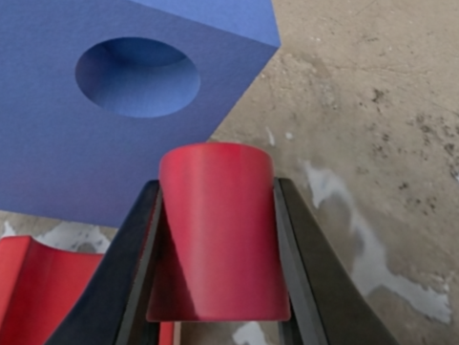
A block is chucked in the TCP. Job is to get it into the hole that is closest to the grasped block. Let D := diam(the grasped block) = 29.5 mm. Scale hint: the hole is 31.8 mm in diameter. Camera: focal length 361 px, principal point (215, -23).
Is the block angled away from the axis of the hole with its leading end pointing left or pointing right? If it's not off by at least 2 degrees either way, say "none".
none

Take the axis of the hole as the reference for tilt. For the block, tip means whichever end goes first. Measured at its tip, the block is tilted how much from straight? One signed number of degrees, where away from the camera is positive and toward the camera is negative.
-11°

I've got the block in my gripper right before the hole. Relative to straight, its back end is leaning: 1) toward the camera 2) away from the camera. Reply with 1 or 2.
2

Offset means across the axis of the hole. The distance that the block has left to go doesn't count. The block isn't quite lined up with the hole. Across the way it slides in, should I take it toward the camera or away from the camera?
toward

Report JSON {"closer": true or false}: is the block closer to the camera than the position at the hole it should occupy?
{"closer": false}

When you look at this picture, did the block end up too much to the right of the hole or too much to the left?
right

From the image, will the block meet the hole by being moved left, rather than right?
Yes
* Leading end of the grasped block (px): (216, 161)
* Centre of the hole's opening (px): (138, 81)
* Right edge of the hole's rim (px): (200, 84)
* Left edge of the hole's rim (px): (75, 77)
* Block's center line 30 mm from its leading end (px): (218, 319)
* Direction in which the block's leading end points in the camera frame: [-0.01, -0.72, 0.69]
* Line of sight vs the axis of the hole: 52 degrees
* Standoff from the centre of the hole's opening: 11 mm
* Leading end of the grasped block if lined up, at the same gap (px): (130, 121)
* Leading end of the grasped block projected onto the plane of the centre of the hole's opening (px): (216, 122)
